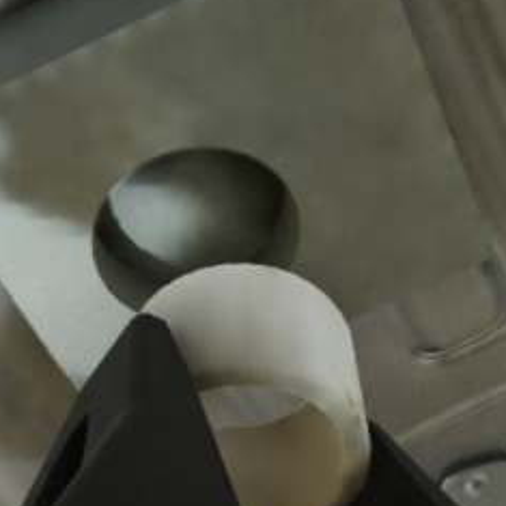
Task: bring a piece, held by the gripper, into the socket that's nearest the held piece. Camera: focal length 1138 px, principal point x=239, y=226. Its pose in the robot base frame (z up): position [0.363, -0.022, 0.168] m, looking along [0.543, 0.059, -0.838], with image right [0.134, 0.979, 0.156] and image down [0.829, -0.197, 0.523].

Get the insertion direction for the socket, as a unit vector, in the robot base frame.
[0.00, 0.00, -1.00]

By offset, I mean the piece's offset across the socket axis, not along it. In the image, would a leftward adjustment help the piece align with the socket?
Yes

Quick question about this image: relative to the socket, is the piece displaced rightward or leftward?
It's displaced rightward.

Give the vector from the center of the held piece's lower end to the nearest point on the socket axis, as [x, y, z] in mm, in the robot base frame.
[-0.4, -1.8, 0.0]

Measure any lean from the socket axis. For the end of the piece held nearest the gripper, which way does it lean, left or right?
left

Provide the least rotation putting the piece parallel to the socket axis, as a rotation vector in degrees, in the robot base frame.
[-7, 0, 0]

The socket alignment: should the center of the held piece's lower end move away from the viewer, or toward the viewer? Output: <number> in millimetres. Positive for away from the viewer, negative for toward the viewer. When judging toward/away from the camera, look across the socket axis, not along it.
0
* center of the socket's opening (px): x=197, y=240
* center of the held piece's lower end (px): x=238, y=354
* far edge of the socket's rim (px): x=217, y=321
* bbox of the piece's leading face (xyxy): [124, 260, 351, 438]
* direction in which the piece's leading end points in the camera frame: [-0.03, -0.54, 0.84]
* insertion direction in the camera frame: [-0.16, -0.52, 0.84]
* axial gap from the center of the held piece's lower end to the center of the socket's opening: 28 mm
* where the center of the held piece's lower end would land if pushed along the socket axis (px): x=209, y=239
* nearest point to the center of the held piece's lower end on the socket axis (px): x=224, y=355
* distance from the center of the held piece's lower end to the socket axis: 2 mm
